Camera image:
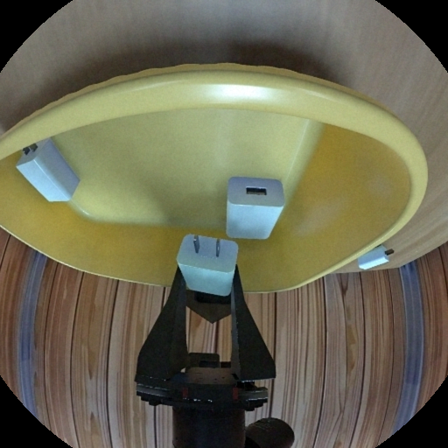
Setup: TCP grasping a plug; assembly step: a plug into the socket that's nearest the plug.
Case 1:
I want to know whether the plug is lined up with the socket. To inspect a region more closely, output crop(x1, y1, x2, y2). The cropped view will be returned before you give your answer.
crop(170, 210, 290, 330)
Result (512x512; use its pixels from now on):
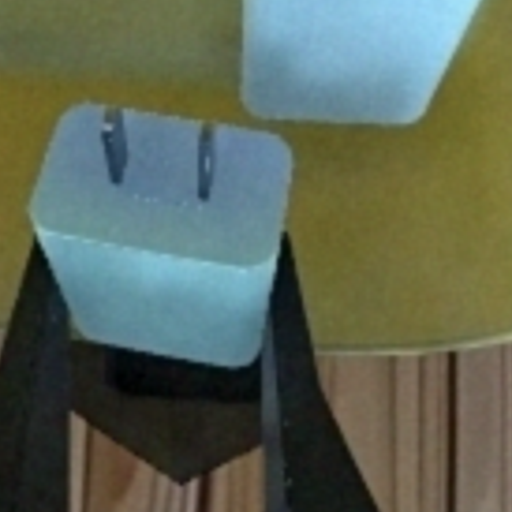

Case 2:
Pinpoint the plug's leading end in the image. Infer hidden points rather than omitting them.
[173, 300]

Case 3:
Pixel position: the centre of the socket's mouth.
[189, 342]

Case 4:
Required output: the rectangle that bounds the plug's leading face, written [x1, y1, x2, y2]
[70, 232, 273, 372]

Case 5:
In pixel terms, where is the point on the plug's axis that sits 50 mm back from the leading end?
[161, 172]

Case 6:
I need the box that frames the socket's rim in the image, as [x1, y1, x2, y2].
[101, 281, 276, 404]

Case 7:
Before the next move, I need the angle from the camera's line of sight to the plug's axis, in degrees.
21°

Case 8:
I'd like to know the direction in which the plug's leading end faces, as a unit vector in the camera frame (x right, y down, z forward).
[-0.03, 0.62, 0.78]

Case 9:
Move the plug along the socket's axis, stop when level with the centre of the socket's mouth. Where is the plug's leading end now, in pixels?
[185, 333]

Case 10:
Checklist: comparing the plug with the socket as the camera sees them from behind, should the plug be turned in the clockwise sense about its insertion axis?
No

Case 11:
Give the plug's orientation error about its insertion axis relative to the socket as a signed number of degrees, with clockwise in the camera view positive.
7°

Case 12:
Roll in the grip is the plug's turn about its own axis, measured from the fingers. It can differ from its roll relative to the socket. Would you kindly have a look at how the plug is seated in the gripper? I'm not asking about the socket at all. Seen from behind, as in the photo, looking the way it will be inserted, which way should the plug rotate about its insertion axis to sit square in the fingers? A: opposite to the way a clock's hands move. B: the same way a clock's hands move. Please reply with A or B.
A

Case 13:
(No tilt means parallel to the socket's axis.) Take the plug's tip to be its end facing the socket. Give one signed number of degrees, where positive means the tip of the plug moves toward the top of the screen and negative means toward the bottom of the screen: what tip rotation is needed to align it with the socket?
10

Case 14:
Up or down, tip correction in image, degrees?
Up 10°

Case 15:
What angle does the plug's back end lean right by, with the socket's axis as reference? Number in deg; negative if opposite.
1

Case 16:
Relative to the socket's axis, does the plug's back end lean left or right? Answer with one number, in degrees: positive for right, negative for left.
1

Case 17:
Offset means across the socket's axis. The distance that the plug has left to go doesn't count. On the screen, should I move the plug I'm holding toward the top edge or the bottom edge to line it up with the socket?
bottom

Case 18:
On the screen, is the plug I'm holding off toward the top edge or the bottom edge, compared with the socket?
top
